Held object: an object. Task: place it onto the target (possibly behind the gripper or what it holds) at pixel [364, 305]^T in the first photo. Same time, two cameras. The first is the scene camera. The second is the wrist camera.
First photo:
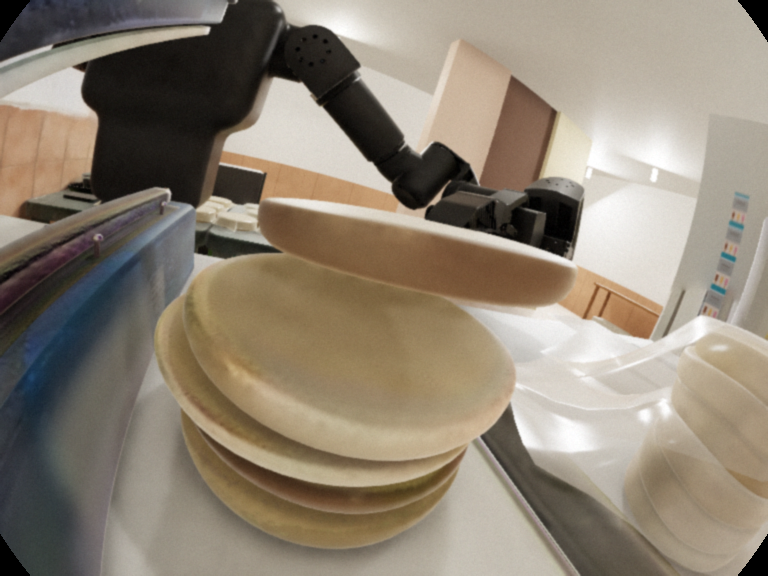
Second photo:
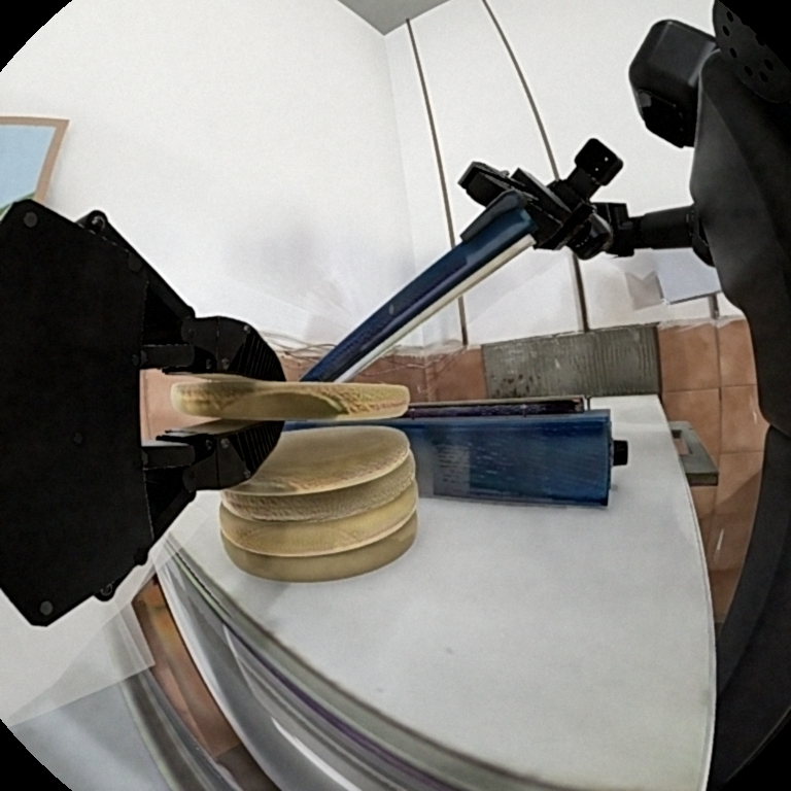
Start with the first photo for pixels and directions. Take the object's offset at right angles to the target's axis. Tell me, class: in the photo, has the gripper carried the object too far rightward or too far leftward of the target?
It has carried it too far rightward.

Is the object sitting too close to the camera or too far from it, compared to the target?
Too far

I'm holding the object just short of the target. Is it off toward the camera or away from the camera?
It's off away from the camera.

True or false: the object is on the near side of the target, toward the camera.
False

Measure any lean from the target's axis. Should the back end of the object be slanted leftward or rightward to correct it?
It should be slanted rightward.

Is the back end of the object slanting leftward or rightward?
It slants leftward.
